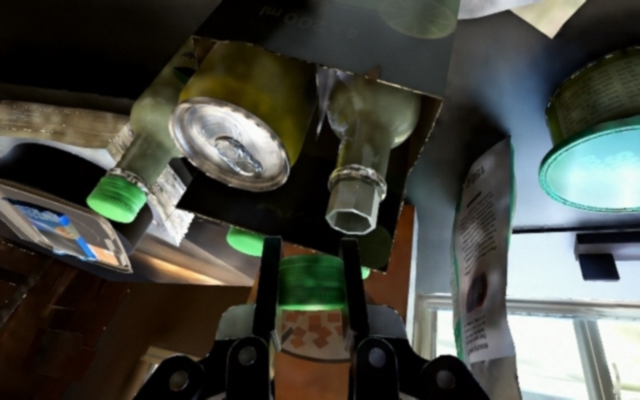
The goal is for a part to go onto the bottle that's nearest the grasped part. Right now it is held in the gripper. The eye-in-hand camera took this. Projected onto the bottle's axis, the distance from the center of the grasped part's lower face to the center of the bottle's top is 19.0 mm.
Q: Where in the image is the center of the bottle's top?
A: [349, 222]
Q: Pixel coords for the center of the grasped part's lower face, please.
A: [311, 260]
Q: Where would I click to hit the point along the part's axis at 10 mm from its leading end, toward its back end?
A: [311, 287]
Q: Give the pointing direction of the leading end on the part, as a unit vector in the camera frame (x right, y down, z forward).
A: [-0.01, -0.92, 0.39]
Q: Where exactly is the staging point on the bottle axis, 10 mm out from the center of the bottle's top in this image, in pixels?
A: [345, 244]
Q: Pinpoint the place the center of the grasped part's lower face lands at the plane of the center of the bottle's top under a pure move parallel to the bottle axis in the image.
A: [322, 218]
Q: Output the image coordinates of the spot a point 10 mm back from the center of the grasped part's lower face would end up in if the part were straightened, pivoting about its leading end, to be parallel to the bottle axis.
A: [304, 285]
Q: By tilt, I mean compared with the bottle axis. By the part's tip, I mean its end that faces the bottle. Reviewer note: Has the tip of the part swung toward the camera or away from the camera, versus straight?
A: The tip has swung 9.7° toward the camera.
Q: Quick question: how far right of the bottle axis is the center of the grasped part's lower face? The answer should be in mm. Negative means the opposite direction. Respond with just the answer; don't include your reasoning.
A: -12
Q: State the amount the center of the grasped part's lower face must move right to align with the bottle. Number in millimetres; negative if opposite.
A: 12
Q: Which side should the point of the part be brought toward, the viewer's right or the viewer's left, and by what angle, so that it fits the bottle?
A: The viewer's right, 13.9°
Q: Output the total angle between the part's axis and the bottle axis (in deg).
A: 16.9
